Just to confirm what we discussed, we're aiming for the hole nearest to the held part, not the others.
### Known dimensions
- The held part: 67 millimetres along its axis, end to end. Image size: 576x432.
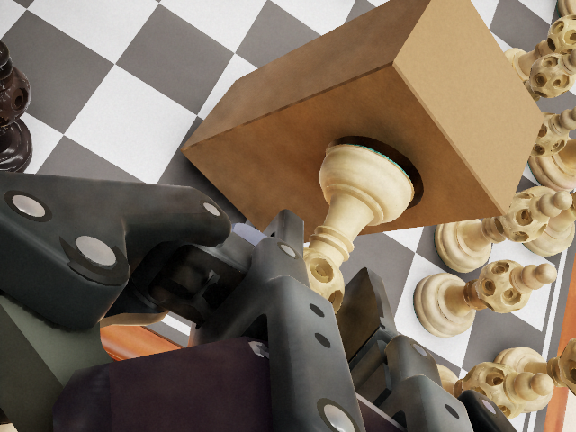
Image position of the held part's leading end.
(370, 173)
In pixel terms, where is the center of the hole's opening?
(372, 175)
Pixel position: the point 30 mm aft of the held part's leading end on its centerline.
(325, 255)
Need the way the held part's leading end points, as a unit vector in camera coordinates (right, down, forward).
[0.48, -0.80, 0.37]
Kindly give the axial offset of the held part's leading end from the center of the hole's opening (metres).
0.0036 m
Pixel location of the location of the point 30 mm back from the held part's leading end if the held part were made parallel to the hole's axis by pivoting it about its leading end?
(327, 249)
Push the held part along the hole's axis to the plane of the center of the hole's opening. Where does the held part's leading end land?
(375, 165)
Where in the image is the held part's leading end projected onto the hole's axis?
(367, 183)
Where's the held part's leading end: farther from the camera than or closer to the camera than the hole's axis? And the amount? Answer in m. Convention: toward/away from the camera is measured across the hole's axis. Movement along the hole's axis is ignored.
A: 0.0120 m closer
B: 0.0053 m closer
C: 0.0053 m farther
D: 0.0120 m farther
B
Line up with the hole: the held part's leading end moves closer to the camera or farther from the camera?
farther
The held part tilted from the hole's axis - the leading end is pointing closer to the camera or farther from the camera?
closer
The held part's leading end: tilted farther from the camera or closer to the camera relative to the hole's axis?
closer
